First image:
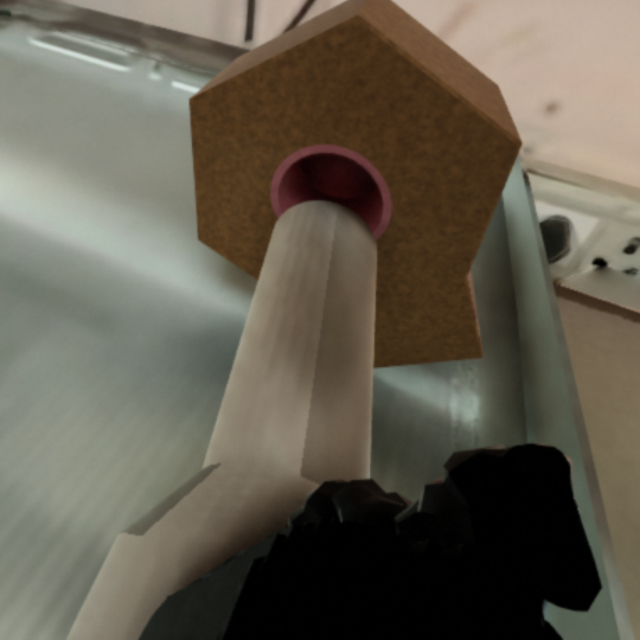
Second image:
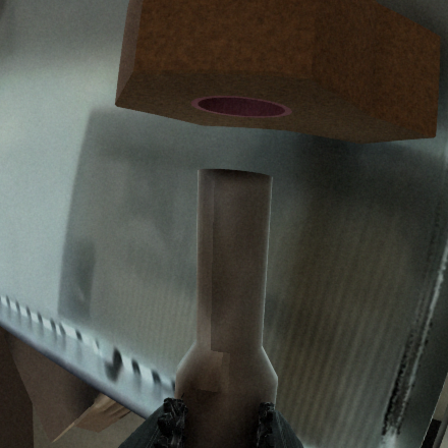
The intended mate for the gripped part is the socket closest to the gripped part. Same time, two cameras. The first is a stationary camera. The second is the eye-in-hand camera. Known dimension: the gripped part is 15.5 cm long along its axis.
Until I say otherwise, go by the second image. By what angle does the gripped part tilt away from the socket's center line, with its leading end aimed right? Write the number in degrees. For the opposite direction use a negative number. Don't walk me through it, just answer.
0.2
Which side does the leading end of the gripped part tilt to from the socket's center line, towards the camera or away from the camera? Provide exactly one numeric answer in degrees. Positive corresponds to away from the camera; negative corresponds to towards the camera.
2.7
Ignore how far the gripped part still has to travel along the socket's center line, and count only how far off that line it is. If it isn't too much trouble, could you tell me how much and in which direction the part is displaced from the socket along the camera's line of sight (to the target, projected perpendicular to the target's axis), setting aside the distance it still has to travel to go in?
2.0 mm toward the camera
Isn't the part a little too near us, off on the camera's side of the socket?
Yes
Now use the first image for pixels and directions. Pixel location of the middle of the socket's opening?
(330, 202)
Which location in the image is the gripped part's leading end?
(323, 246)
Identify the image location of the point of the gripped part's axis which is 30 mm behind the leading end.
(284, 412)
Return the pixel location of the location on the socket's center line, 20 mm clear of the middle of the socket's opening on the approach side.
(309, 270)
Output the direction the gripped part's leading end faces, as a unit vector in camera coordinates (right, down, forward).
[0.26, -0.55, 0.79]
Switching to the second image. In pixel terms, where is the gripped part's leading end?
(235, 171)
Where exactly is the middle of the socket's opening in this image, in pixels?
(241, 107)
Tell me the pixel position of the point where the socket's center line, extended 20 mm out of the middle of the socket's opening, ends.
(233, 192)
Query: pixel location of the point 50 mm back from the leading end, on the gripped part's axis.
(217, 386)
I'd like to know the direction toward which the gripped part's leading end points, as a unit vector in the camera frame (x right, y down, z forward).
[0.09, -0.97, -0.22]
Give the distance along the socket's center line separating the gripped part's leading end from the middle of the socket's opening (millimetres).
15.5 mm
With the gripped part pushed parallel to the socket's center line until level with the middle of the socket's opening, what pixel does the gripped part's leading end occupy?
(241, 105)
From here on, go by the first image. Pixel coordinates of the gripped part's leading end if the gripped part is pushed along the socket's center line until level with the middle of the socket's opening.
(337, 196)
